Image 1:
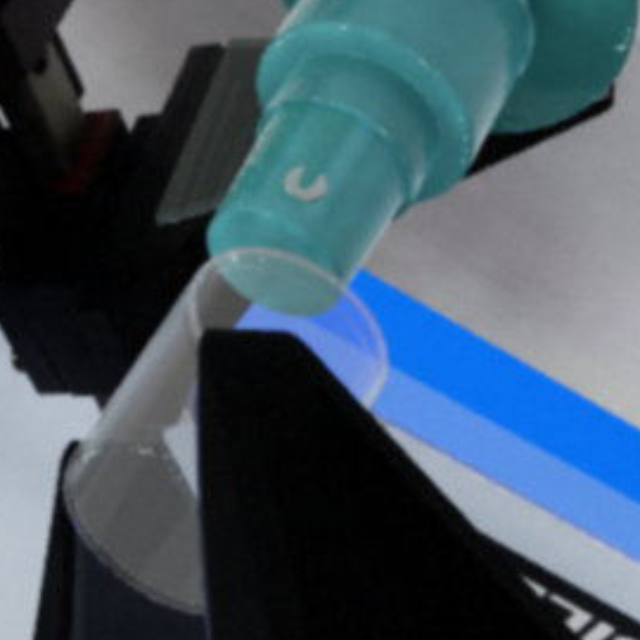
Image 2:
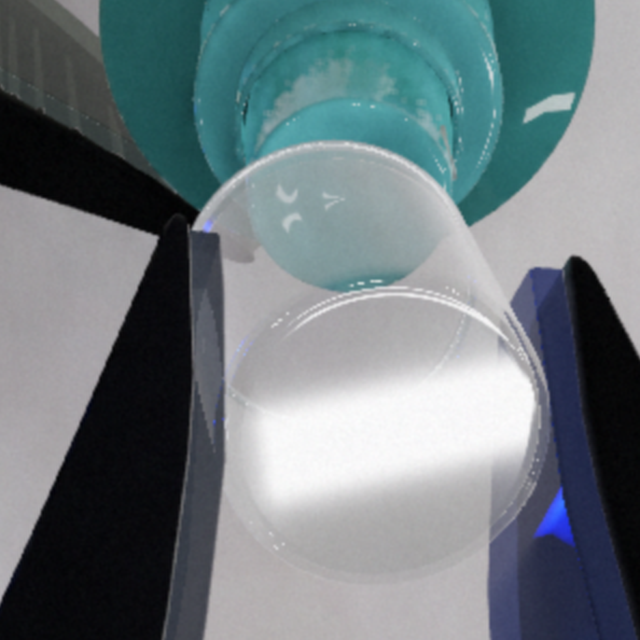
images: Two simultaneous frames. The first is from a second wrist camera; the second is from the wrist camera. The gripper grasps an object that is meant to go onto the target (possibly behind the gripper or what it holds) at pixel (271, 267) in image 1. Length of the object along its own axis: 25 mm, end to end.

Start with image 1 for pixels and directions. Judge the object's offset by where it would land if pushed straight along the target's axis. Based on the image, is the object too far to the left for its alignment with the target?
No

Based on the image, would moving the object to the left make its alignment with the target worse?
No

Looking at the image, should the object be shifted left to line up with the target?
Yes

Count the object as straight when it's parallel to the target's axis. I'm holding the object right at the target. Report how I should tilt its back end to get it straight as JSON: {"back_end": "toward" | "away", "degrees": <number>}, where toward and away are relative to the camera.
{"back_end": "away", "degrees": 8}

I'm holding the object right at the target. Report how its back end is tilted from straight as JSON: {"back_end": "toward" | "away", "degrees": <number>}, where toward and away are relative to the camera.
{"back_end": "toward", "degrees": 8}

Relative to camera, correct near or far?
Near
